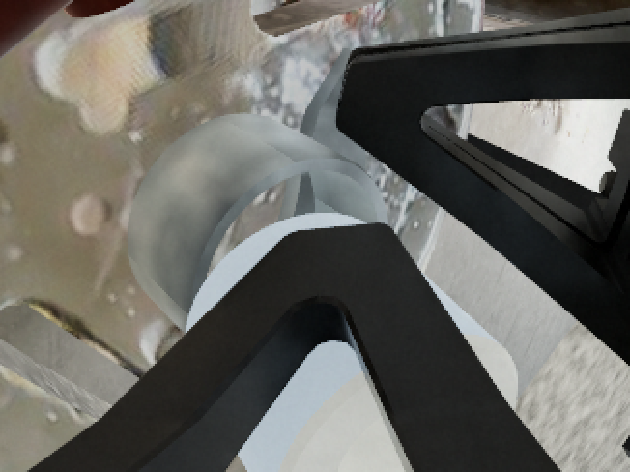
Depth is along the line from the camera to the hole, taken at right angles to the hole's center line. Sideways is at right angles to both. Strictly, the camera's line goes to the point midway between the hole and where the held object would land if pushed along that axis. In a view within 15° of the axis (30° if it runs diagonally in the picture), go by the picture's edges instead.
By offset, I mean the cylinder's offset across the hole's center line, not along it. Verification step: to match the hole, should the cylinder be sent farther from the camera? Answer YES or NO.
YES

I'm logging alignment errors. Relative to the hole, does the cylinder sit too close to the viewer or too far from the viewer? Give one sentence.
It sits too close to the viewer.

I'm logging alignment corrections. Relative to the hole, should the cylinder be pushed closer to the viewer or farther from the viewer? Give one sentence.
It should be pushed farther from the viewer.

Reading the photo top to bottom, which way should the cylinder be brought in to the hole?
Toward the top

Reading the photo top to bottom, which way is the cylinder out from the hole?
Toward the bottom

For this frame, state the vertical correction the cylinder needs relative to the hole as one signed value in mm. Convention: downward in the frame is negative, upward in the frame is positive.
+5 mm

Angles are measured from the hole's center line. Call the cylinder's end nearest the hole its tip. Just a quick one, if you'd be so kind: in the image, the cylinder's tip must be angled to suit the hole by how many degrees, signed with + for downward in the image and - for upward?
+9°

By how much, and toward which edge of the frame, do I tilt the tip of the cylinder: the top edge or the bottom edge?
9° toward the bottom edge

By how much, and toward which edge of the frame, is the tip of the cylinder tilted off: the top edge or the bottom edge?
9° toward the top edge

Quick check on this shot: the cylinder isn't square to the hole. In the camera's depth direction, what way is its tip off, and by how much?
Away from the camera, 6°

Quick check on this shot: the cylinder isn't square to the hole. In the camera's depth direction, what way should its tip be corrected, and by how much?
Toward the camera, 6°
